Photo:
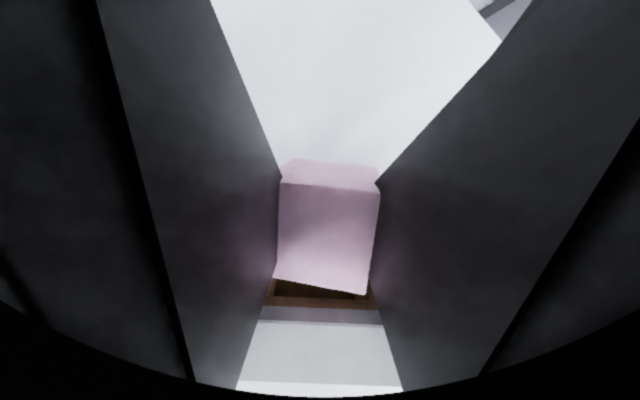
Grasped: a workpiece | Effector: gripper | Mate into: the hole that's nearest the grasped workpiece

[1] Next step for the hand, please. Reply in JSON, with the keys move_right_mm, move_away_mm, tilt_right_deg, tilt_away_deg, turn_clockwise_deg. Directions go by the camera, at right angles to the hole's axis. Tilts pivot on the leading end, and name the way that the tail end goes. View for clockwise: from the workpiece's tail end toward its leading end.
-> {"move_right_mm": -1.5, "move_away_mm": 0.5, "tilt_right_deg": -1, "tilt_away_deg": -2, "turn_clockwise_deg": -11}
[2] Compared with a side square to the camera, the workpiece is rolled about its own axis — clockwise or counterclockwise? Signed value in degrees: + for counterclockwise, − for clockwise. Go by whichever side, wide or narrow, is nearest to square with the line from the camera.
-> -7.6
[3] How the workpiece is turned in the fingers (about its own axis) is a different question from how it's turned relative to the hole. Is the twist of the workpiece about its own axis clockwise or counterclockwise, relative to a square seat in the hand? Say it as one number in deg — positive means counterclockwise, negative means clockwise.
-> -10.8
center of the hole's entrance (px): [317, 264]
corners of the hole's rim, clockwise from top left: [277, 238], [356, 242], [370, 300], [261, 295]
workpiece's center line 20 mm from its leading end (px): [325, 210]
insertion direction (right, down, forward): [-0.06, 0.92, 0.39]
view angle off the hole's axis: 52.4 degrees
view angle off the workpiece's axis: 55.9 degrees
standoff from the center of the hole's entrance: 4 mm
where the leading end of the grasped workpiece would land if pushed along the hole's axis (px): [320, 265]
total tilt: 2.2 degrees
